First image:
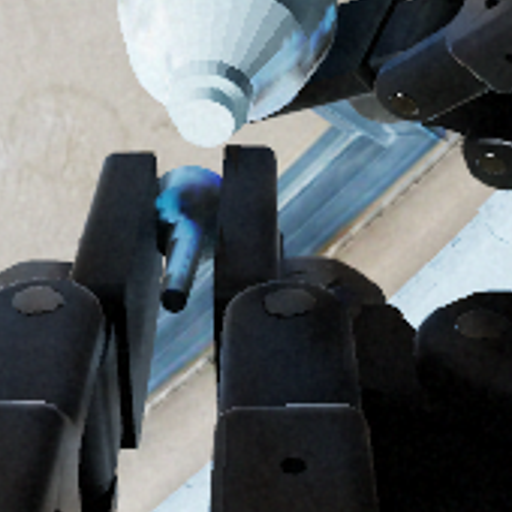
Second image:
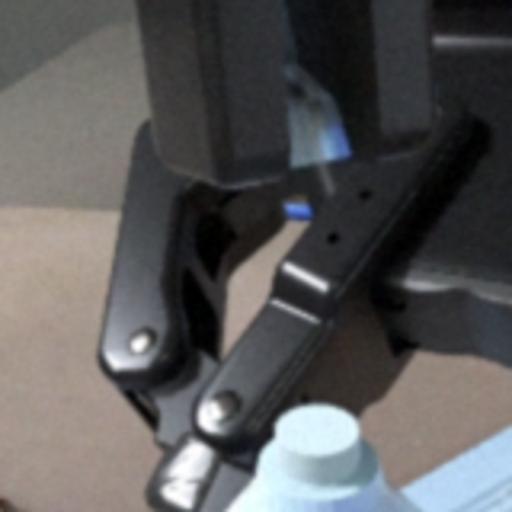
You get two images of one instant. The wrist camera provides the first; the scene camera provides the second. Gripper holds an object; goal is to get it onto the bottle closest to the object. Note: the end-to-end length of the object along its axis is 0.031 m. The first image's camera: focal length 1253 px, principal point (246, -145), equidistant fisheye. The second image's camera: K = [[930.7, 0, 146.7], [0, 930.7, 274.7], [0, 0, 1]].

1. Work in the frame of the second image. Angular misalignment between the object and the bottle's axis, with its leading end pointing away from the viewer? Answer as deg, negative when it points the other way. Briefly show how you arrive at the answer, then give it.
If it were straight, the object would be seen about 69° from end-on
It's seen about 90° from end-on
Its back end leans 90 - 69 = 21° away from the viewer, so its leading end points toward the viewer
Answer: -21
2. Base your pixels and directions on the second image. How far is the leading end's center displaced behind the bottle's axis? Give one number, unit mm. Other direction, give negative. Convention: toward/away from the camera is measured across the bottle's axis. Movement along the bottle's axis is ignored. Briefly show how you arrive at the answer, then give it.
The second image: leading end at (289, 168), bottle at (316, 429)
The first image: leading end at (192, 211), bottle at (205, 123)
Let g be the gap along the axis, d the offset away from the second image's camera, and s the offset to the right in the second image
s ≈ -1.3 mm
In the second image it looks 25.7 mm out along the axis: 0.8 g + 0.6 d = 25.7
In the first image it looks 12.1 mm out along the axis: 0.59 g - 0.78 d + 0.2 s = 12.1
Solving: g = 28.1 mm, d = 5.4 mm
Answer: +5.4
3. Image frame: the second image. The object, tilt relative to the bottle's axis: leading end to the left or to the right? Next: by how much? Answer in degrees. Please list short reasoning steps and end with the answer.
Leading end at (289, 168)
10 mm back along its center line: (270, 68)
If it were straight, that would be at (283, 69)
The difference has a component of 13.1 px to the left
At about 10.44 px/mm, that's 13.1 / 10.44 = 1.3 mm
Its back end leans asin(1.3 / 10) = 7° that way, so its leading end points to the right
Answer: 7° right
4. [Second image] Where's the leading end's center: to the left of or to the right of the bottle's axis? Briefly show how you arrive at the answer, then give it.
Leading end at (289, 168), bottle at (316, 429)
Gap along the axis ≈ 28.2 mm
Pushed straight on, it lands at (302, 400)
Its miss has a component of 12.1 px to the left
Scale that way ≈ 9.15 px/mm
Offset = 12.1 / 9.15 = 1.3 mm
Answer: Left
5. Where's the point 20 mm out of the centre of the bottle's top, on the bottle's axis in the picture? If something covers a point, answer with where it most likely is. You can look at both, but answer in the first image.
(192, 204)
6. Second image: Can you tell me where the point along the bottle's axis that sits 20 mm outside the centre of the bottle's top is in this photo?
(308, 264)
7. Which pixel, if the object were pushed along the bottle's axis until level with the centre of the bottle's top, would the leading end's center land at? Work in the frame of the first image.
(210, 94)
